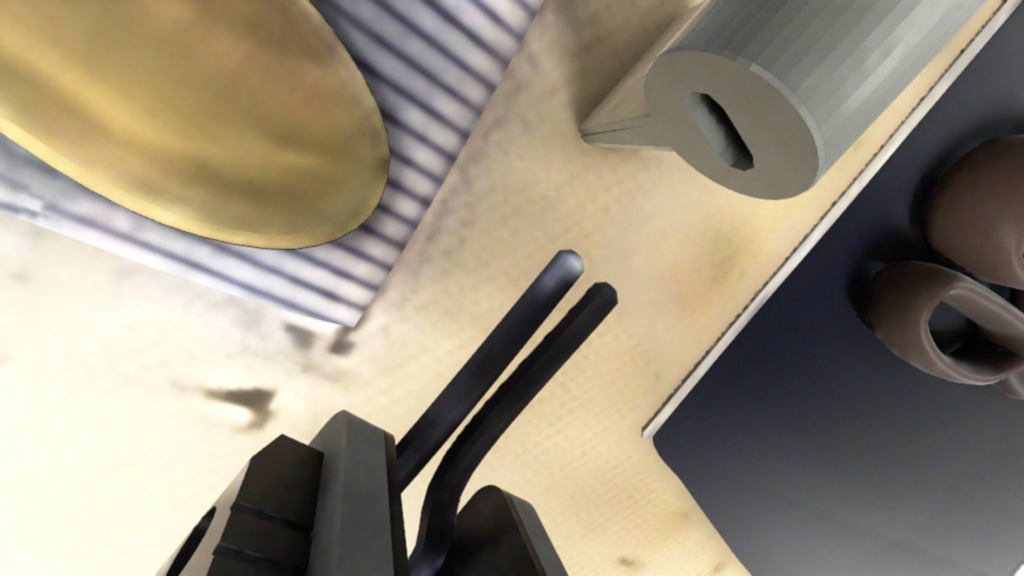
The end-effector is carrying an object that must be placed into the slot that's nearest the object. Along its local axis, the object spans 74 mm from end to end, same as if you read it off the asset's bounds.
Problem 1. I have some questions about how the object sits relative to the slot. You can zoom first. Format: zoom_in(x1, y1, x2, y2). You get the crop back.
zoom_in(360, 0, 900, 540)
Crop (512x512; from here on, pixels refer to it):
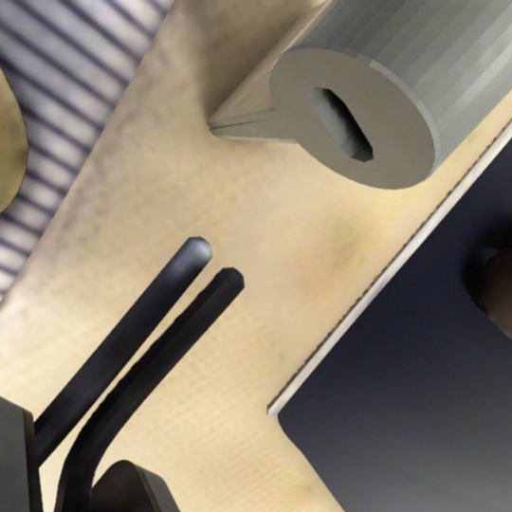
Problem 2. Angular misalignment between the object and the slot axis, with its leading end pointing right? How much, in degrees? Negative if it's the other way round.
-1
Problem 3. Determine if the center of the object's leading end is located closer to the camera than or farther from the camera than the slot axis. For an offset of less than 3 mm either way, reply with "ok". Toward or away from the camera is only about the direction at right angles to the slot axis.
ok
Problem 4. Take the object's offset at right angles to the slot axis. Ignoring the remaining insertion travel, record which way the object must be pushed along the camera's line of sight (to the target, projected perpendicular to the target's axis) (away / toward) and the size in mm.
Away, 2 mm
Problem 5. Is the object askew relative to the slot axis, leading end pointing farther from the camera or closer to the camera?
farther
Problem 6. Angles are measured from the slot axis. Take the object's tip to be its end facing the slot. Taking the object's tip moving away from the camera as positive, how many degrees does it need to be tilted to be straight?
-4°
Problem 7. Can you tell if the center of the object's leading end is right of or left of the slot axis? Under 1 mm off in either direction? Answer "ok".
ok
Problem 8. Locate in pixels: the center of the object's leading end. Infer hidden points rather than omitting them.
[223, 256]
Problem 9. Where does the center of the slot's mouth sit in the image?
[341, 126]
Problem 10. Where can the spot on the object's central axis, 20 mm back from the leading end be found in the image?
[130, 362]
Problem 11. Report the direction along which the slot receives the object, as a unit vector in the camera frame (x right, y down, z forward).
[0.67, -0.74, -0.05]
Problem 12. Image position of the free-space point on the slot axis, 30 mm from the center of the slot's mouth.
[201, 279]
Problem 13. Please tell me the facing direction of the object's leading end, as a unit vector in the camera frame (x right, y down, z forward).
[0.66, -0.75, 0.02]
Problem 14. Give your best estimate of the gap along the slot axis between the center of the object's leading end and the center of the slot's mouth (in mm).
26
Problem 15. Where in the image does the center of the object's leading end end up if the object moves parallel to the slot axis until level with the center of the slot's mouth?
[348, 120]
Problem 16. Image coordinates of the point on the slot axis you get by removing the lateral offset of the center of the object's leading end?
[221, 257]
